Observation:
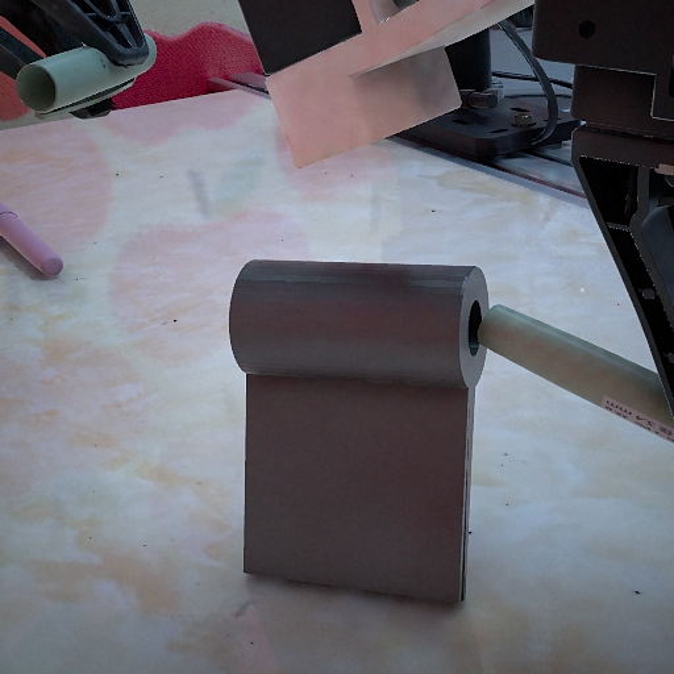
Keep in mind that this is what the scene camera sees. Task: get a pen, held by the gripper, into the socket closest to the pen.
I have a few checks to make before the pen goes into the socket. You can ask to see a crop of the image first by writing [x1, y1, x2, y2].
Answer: [420, 220, 670, 470]
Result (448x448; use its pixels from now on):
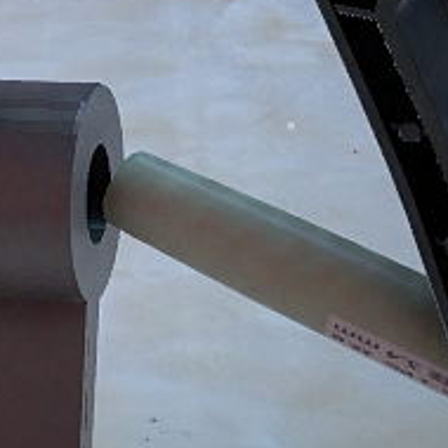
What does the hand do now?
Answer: Swing the pen's back end 22 degrees toward the top of the picture and 4 degrees further from the camera, pivoting on its leading end. Move the pen 1 mm toward the bottom of the picture and 2 mm further from the camera. Then push it straight in.
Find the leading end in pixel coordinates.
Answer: (117, 183)
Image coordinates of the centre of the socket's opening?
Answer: (98, 194)
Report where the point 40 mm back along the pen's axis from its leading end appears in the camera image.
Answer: (425, 330)
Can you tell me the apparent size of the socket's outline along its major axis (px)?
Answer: 101 px
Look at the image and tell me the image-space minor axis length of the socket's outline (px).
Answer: 24 px
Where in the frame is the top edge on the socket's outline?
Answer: (101, 143)
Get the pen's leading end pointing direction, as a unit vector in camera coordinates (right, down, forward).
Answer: [-0.82, -0.42, 0.38]
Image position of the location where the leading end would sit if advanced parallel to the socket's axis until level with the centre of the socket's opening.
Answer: (96, 182)
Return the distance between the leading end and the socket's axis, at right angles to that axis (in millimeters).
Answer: 2 mm
